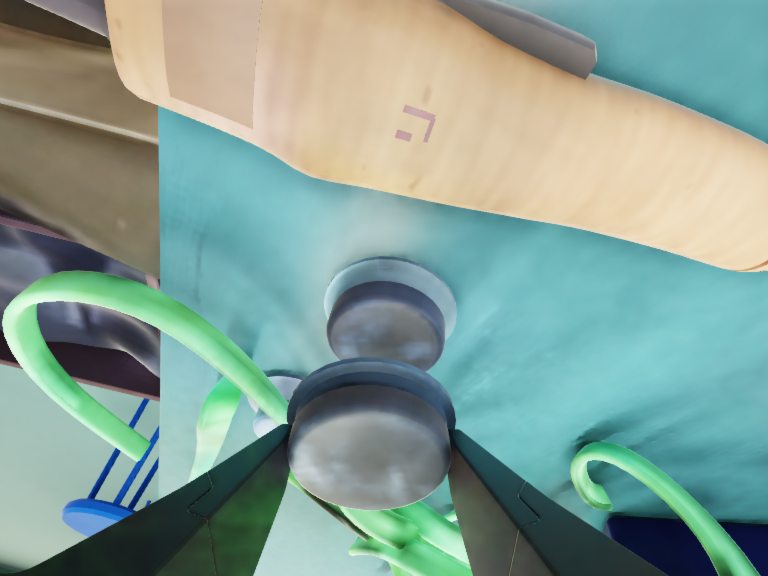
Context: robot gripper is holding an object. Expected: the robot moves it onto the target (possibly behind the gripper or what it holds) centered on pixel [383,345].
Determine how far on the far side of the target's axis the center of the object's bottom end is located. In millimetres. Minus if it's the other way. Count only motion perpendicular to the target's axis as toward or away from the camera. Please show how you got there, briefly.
Leading end at [371, 418], target at [383, 345]
Gap along the axis ≈ 29.1 mm
Pushed straight on, it lands at [382, 353]
Its miss has a component of 7.7 px away from the camera
Scale that way ≈ 1.72 px/mm
Offset = 7.7 / 1.72 = 4.5 mm
Answer: 4.5
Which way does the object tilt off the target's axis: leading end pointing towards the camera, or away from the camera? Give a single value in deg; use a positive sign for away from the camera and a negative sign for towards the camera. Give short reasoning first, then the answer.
If it were straight, the object would be seen about 58° from end-on
It's seen about 50° from end-on
Its tail end leans 58 - 50 = 8° towards the camera, so its leading end points away from the camera
Answer: 8
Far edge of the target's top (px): [377, 381]
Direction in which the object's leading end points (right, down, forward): [0.02, -0.53, 0.85]
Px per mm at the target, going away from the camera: 1.8
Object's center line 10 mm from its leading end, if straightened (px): [366, 445]
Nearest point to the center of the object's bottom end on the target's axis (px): [372, 410]
